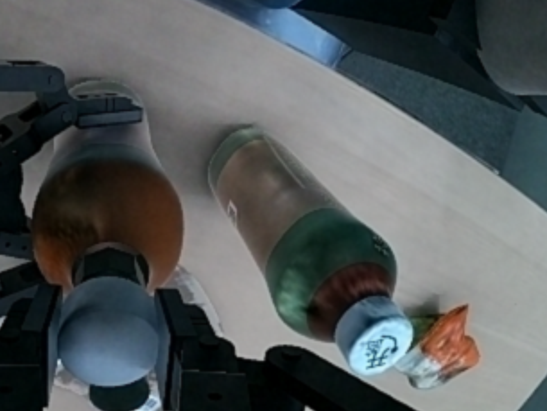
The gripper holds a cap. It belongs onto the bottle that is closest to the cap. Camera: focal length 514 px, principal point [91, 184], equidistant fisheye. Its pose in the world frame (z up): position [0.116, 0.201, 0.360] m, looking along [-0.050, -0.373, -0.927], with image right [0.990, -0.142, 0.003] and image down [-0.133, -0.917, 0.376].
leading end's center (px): [109, 315]
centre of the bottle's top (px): [110, 297]
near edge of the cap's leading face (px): [106, 275]
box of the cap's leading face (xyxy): [61, 274, 157, 351]
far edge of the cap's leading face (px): [111, 351]
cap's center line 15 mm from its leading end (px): [108, 346]
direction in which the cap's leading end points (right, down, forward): [0.04, -0.38, 0.92]
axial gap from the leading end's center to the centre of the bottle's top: 13.6 mm
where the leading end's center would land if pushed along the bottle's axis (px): [107, 290]
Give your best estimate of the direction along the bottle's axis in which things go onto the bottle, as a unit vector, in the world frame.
[0.00, 0.00, -1.00]
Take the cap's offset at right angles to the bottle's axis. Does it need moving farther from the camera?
Yes.
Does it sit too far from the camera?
No.
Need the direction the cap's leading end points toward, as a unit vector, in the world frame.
[0.04, 0.00, -1.00]
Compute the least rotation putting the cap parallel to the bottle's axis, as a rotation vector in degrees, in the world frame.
[0, 2, 0]
